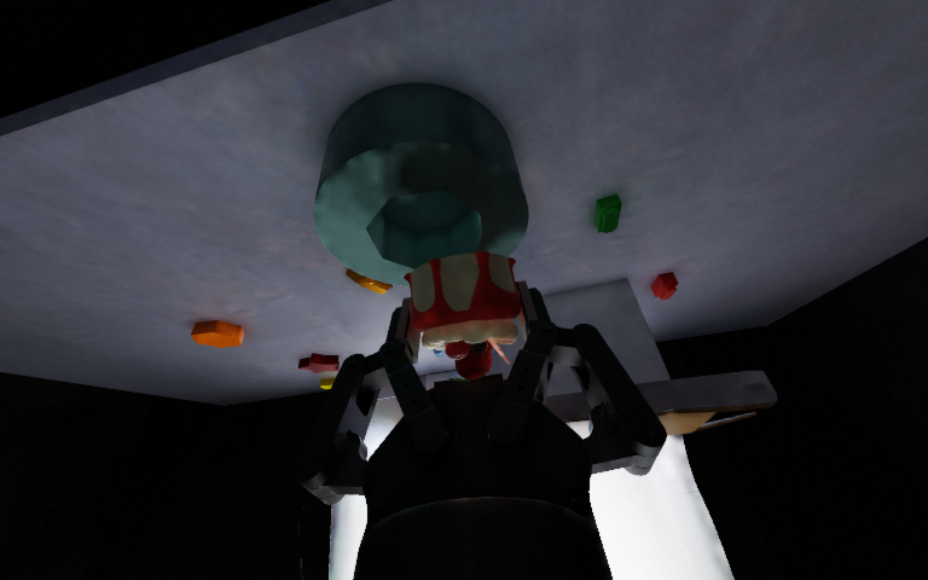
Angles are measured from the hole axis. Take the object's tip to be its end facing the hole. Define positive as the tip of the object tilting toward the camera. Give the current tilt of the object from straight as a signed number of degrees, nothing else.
16
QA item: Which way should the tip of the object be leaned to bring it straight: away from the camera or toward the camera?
The tip should be leaned 16° away from the camera.
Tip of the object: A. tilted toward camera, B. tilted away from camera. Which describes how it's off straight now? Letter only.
A
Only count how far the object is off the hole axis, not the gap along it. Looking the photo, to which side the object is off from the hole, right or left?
Right
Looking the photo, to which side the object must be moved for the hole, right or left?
Left
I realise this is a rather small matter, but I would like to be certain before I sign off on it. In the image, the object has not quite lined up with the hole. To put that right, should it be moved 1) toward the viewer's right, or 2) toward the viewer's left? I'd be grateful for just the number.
2
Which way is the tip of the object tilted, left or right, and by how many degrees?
Left, 3 degrees
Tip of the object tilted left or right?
Left
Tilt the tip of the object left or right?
Right
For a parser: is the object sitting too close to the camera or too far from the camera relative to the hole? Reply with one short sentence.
It is too far from the camera.
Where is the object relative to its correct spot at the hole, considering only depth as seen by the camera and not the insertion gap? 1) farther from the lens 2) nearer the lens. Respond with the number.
1
